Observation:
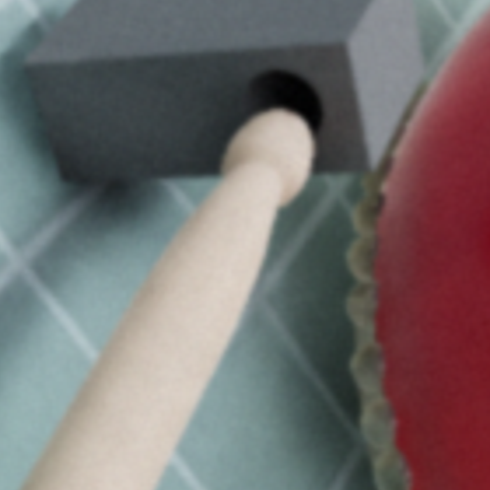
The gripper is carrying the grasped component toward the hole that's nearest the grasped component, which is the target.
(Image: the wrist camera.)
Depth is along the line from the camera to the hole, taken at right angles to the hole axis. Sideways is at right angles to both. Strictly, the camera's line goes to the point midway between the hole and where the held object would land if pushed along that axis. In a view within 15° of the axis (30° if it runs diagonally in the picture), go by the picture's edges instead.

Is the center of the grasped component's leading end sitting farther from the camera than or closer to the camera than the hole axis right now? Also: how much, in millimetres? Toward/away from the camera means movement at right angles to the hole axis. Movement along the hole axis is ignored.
farther, 2 mm
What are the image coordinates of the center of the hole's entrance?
[281, 108]
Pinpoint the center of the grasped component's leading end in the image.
[286, 127]
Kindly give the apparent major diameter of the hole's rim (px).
86 px
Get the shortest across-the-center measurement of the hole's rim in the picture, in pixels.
71 px
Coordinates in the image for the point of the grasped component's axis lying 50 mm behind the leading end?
[192, 297]
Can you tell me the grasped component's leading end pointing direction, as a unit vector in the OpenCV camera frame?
[0.38, -0.63, 0.68]
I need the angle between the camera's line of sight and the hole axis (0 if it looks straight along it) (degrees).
35°
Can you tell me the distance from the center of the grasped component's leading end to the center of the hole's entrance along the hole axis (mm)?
1 mm
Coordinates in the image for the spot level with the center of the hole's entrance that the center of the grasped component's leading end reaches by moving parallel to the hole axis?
[288, 125]
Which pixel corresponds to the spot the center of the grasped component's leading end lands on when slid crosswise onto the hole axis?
[280, 110]
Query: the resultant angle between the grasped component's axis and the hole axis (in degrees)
1°
